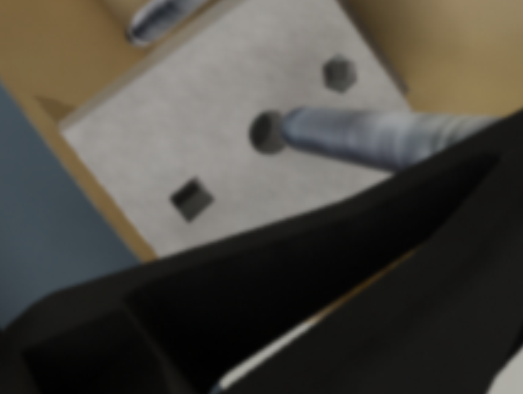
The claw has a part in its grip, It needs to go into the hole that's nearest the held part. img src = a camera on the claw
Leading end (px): (286, 126)
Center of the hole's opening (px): (270, 132)
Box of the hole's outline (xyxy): [249, 110, 291, 155]
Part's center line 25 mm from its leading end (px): (313, 130)
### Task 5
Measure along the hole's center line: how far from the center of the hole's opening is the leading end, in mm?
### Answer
Unclear at this size: probably 0 to 22 mm. A closer look would help.
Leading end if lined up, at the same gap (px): (277, 134)
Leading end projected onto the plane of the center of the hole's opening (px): (279, 125)
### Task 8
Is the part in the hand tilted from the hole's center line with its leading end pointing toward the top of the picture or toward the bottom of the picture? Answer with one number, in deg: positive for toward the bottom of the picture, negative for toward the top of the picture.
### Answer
+2
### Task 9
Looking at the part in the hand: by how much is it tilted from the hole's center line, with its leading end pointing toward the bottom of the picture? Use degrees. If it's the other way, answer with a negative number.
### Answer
+2
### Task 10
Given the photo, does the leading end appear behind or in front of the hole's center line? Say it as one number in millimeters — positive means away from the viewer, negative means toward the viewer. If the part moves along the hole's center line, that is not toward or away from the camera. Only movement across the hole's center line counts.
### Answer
+2
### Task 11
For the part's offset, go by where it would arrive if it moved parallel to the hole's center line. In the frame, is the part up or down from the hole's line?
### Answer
It's up from the line in the frame.
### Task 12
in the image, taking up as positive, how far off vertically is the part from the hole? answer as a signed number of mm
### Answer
+3 mm
